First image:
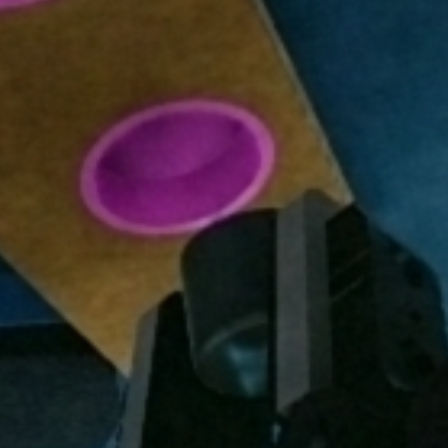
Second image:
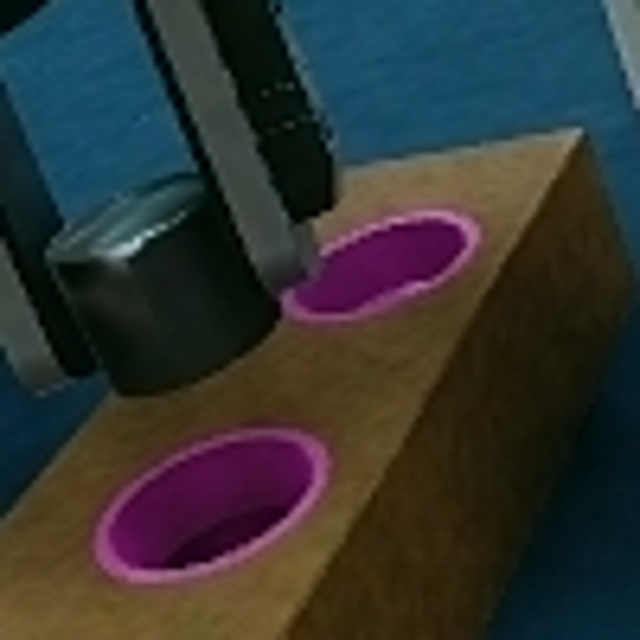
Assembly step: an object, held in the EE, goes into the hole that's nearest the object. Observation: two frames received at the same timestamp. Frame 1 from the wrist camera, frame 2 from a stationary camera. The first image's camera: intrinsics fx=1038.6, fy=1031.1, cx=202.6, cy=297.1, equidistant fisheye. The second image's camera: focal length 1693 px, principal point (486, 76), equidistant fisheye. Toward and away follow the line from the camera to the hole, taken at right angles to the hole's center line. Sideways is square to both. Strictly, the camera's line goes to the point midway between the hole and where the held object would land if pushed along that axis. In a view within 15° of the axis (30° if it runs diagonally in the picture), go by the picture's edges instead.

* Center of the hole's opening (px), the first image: (178, 171)
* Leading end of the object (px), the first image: (254, 256)
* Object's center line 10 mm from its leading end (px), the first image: (265, 312)
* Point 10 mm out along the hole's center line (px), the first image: (191, 218)
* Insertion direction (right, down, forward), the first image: [-0.21, -0.81, 0.55]
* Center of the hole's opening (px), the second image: (209, 501)
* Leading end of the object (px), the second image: (196, 347)
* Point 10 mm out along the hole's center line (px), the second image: (178, 436)
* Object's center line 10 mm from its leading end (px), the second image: (159, 273)
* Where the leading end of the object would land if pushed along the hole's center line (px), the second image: (265, 495)
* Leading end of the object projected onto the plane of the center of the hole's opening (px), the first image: (221, 150)

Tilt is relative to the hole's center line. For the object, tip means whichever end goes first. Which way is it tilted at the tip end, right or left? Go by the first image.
right

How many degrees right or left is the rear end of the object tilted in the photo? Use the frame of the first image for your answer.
4.8° left.

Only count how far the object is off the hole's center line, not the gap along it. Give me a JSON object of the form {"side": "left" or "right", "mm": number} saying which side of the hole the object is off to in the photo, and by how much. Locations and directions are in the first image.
{"side": "right", "mm": 8}

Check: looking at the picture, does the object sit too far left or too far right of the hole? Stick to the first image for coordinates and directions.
Too far right

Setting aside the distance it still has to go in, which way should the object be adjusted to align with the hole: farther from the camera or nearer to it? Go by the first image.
Farther

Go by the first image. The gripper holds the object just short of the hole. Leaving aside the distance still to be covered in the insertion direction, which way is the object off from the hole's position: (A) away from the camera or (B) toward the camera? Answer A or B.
B

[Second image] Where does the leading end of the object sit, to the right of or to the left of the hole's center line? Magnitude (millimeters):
Right, 7 mm

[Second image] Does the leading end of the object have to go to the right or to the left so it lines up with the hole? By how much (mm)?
Left, 7 mm

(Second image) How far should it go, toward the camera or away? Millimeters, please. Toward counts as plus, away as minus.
-4 mm

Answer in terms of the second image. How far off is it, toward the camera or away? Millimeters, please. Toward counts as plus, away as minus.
+4 mm
